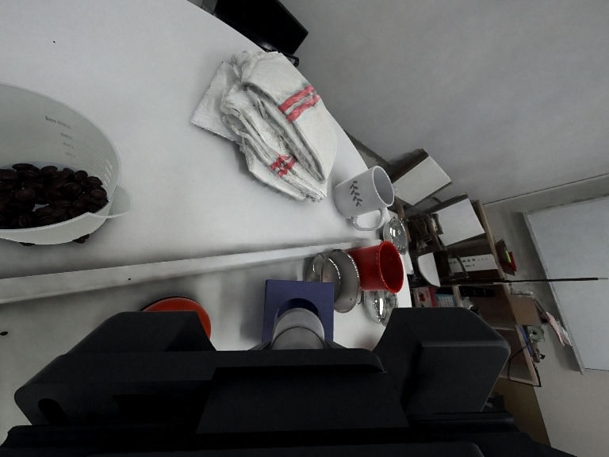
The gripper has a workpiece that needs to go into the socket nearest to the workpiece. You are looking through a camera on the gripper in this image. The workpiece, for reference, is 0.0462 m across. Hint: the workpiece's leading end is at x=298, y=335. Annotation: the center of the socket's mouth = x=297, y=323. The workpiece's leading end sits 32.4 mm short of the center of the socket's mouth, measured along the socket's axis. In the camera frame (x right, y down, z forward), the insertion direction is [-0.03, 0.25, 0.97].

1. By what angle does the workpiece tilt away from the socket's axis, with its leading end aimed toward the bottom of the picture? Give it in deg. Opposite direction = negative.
-1
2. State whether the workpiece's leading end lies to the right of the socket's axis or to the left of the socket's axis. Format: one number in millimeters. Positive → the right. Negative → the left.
0.2
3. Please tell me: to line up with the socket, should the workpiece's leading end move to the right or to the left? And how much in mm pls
Left, 0.2 mm
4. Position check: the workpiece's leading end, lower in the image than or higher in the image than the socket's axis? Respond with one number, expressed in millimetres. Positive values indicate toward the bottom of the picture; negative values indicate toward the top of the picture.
3.7
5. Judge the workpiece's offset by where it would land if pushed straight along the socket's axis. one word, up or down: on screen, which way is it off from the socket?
down
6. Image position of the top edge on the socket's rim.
x=298, y=297
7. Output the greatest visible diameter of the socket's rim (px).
52 px
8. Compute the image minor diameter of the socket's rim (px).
48 px
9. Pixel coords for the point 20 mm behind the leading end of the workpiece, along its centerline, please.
x=298, y=342
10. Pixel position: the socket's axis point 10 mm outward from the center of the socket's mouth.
x=298, y=325
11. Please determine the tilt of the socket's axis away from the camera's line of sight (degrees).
11°
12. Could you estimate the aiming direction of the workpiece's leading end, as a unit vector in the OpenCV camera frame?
[-0.03, 0.24, 0.97]
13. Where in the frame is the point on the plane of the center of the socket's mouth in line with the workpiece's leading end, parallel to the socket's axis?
x=298, y=327
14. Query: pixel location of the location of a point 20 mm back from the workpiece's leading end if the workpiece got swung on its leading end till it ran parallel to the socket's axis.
x=298, y=342
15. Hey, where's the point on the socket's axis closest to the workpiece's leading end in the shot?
x=298, y=330
